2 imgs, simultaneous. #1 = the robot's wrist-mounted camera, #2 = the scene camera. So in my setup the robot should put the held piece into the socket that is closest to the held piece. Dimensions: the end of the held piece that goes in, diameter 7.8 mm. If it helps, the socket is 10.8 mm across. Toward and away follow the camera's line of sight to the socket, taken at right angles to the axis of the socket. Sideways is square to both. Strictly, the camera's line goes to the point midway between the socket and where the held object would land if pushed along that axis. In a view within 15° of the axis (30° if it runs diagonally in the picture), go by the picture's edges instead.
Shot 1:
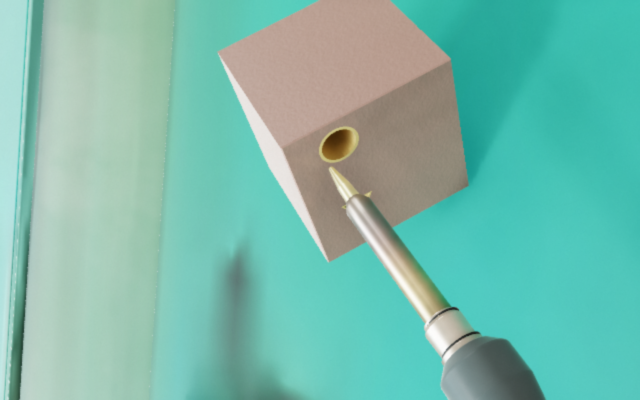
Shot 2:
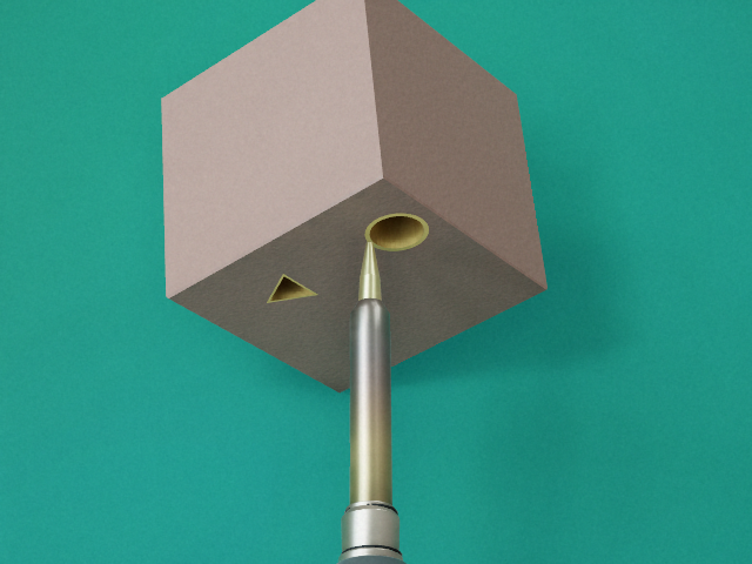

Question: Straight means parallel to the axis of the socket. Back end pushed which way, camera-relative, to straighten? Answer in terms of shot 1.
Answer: Toward the camera.

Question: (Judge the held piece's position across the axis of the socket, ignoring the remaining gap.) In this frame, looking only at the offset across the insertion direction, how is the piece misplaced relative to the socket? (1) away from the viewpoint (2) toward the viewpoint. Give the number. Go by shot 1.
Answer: 1

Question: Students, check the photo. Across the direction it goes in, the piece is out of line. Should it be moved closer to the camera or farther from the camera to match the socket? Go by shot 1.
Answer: Closer

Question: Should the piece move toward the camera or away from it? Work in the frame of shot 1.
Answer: toward

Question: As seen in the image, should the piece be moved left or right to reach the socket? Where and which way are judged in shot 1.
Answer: Right
